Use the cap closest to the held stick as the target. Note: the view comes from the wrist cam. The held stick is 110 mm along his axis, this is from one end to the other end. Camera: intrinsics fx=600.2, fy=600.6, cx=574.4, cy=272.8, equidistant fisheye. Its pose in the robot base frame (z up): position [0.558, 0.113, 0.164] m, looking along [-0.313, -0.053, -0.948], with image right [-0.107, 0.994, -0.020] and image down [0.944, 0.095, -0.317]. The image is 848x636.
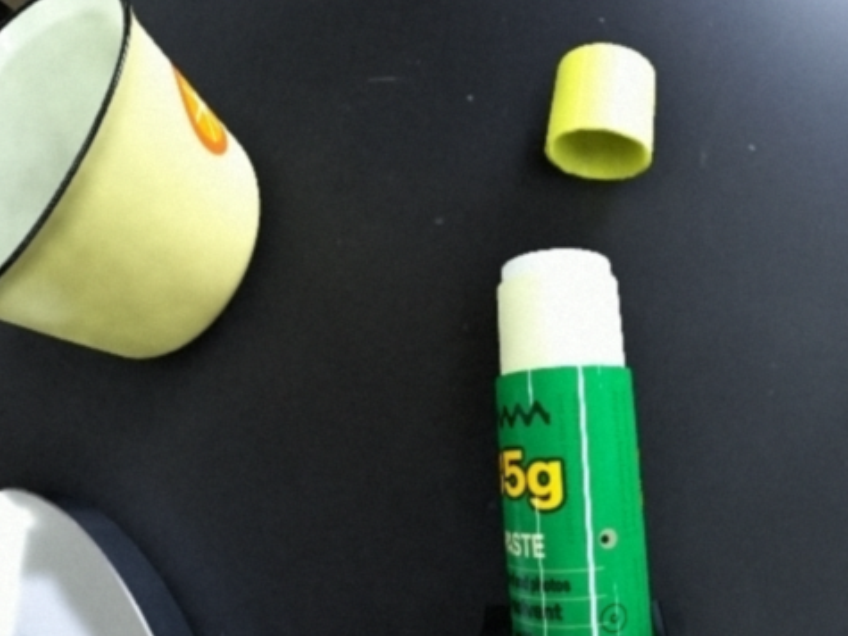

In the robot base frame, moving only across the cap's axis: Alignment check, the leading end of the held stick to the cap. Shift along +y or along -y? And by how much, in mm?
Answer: +y, 6.3 mm
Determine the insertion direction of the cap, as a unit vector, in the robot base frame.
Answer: [-1.00, 0.00, 0.00]
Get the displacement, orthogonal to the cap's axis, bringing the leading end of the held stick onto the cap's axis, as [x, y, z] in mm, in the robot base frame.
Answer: [-0.1, 6.3, -19.1]
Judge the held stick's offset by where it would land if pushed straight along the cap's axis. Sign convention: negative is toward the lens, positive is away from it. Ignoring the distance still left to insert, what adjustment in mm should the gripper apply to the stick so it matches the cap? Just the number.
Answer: 18.7
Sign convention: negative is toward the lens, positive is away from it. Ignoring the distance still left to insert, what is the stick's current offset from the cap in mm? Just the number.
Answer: -18.7
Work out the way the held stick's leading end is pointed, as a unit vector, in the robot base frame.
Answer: [-0.98, -0.18, 0.02]
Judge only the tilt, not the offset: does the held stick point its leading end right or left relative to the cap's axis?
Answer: Left
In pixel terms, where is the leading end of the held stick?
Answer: (555, 266)
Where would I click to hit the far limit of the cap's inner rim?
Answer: (594, 178)
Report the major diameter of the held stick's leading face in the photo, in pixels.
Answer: 108 px
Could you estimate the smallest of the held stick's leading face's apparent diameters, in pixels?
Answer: 34 px
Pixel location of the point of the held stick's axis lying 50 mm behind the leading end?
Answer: (571, 489)
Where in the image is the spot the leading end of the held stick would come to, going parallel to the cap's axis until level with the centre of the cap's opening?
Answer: (574, 117)
